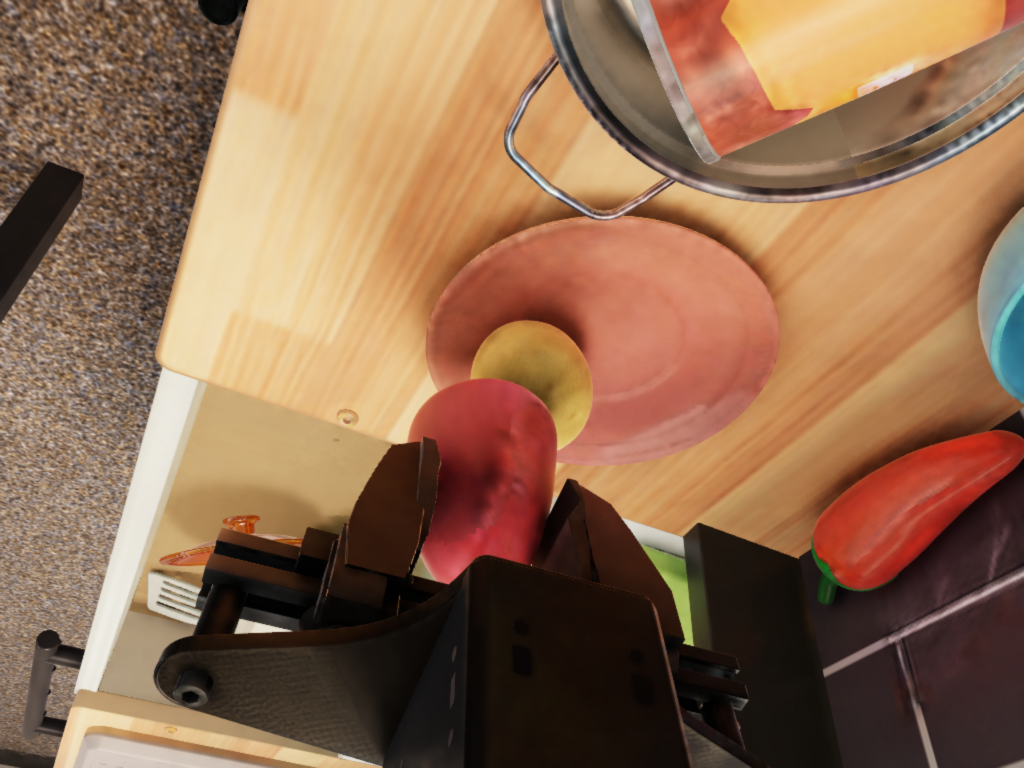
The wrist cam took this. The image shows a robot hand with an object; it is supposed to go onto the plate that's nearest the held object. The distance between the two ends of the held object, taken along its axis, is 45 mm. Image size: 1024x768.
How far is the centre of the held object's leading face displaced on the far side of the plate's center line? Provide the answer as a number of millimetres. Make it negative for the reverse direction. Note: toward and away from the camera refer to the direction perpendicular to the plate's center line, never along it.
-2
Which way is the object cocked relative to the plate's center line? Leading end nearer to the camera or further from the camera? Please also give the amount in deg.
10 deg further
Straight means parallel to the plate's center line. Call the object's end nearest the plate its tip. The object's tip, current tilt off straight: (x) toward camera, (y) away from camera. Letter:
y
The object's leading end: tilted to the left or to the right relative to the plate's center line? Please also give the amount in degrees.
2 deg left
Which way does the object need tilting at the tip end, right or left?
Right
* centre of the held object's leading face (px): (485, 440)
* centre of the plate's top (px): (599, 353)
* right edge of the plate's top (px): (753, 357)
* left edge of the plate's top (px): (447, 350)
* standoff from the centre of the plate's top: 34 mm
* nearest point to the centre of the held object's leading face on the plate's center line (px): (602, 449)
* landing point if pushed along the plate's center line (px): (493, 345)
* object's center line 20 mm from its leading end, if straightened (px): (479, 506)
